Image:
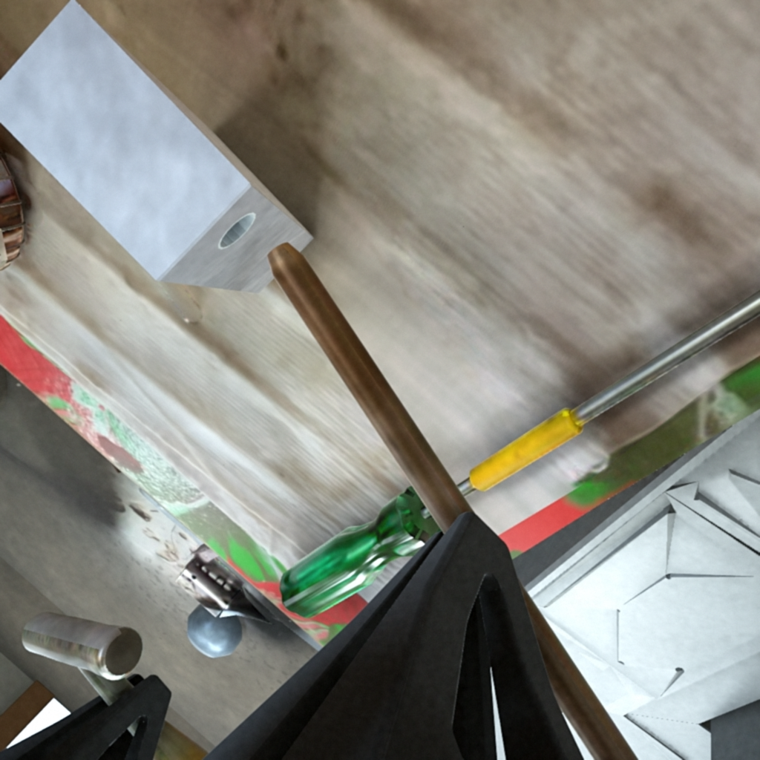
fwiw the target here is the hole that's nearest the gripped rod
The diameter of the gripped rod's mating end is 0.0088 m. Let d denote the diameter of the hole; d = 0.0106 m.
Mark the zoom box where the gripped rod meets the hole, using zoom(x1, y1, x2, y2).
zoom(220, 180, 480, 440)
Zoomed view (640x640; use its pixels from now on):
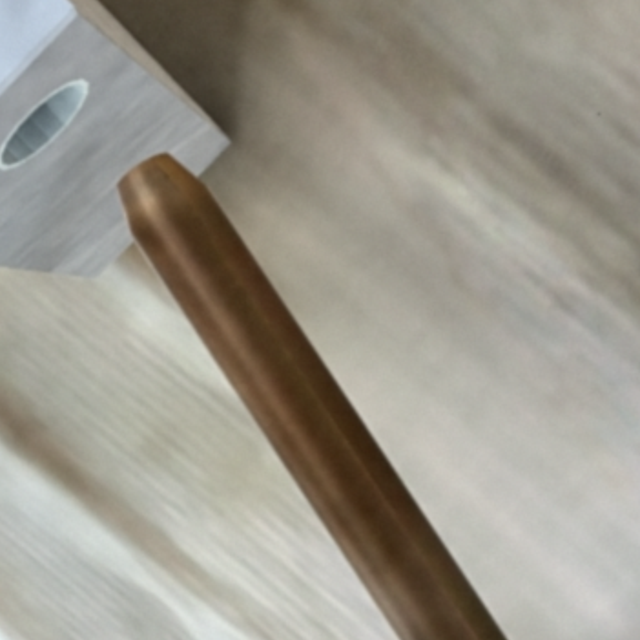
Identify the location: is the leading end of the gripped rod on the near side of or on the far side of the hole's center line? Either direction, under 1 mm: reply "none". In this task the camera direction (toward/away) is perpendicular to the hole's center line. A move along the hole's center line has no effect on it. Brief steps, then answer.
Leading end at (143, 171), hole at (43, 125)
Gap along the axis ≈ 9.3 mm
Pushed straight in, it lands at (75, 100)
Its miss has a component of 5.4 px to the far side
Scale that way ≈ 3.04 px/mm
Offset = 5.4 / 3.04 = 1.8 mm
Answer: Far side
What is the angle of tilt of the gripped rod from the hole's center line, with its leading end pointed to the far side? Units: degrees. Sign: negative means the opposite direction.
+4
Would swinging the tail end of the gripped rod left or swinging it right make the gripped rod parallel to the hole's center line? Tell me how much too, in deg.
Right, 10 degrees
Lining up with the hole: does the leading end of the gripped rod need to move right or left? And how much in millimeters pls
Left, 3.9 mm
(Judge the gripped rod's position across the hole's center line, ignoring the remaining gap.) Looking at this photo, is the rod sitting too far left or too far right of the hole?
It's sitting too far right.
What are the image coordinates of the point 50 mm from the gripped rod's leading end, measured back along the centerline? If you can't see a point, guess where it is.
(427, 602)
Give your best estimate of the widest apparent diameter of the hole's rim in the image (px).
113 px
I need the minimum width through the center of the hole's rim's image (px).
33 px
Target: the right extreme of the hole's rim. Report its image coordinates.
(83, 85)
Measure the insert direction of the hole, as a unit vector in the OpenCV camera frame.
[-0.69, -0.72, -0.06]
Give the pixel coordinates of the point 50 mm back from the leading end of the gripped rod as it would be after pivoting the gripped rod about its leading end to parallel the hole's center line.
(498, 541)
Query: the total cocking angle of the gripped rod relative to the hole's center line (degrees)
11 degrees
